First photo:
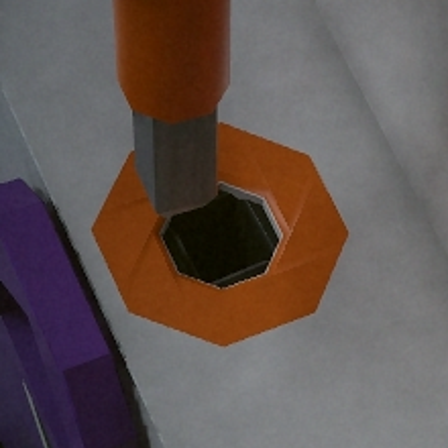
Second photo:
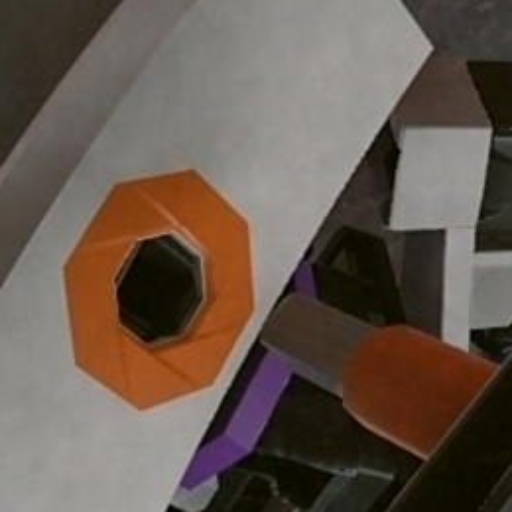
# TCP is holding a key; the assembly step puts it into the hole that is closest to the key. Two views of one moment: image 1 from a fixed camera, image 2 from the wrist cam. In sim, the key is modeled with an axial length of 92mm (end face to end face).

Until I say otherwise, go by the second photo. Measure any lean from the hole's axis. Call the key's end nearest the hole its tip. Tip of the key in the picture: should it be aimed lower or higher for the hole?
lower
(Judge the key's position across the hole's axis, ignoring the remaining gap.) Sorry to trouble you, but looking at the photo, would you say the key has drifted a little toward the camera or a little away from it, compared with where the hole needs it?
away
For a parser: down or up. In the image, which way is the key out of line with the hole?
down
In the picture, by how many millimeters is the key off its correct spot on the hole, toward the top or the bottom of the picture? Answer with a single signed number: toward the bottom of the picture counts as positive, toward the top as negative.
+1.7 mm
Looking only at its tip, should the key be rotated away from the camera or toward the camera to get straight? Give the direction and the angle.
Toward the camera, 5°
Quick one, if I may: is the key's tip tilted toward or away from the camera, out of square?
Away
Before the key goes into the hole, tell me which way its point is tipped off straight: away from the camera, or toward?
Away
